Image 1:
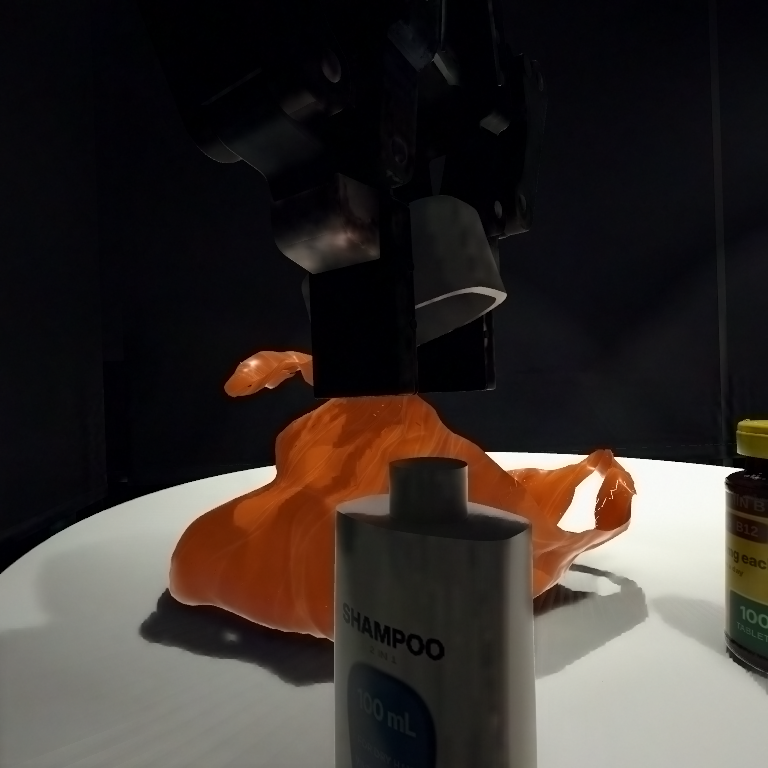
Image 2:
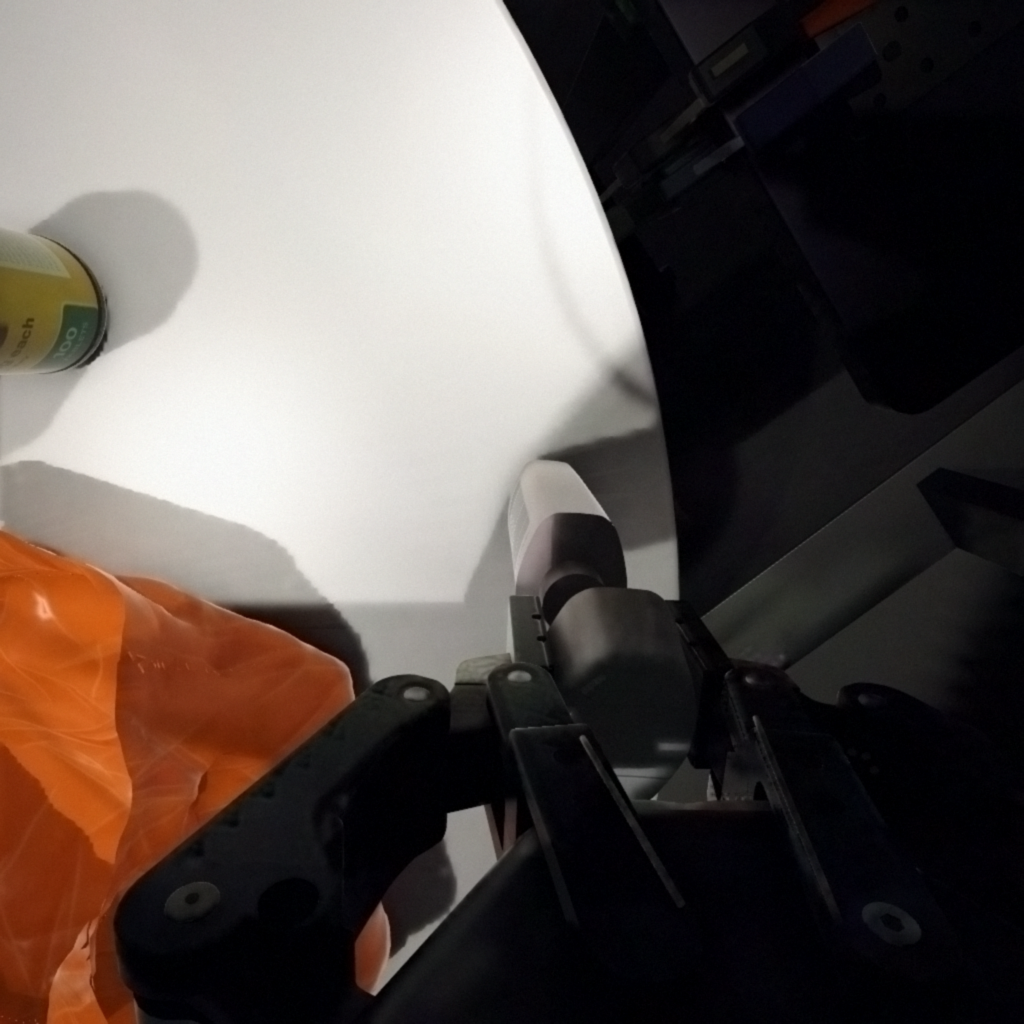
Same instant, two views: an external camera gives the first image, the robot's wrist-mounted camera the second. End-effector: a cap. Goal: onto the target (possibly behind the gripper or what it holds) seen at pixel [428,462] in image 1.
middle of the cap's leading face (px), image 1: [409, 333]
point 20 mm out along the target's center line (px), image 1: [428, 374]
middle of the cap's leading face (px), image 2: [604, 666]
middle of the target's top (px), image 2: [576, 606]
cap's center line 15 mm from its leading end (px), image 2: [614, 719]
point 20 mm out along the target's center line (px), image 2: [586, 636]
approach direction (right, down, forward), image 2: [-0.03, -0.22, 0.97]
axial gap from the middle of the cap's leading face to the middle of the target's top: 29.4 mm
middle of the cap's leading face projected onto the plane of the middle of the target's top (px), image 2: [586, 617]
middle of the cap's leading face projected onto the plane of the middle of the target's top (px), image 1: [409, 462]
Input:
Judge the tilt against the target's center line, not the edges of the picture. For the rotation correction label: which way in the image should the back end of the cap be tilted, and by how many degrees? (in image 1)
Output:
Right, 17°
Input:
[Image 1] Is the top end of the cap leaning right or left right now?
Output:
Left
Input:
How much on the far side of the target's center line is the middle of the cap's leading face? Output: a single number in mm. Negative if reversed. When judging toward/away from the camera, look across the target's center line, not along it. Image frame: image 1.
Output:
-0.8
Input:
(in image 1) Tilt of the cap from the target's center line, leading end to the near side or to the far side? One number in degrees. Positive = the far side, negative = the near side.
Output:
-10
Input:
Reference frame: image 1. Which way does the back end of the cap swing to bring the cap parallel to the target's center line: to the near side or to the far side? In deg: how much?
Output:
10° to the near side
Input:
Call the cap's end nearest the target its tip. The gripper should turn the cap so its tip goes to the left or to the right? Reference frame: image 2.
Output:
So the tip goes to the left.
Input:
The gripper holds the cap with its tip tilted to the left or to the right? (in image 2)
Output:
The tip is tilted to the right.
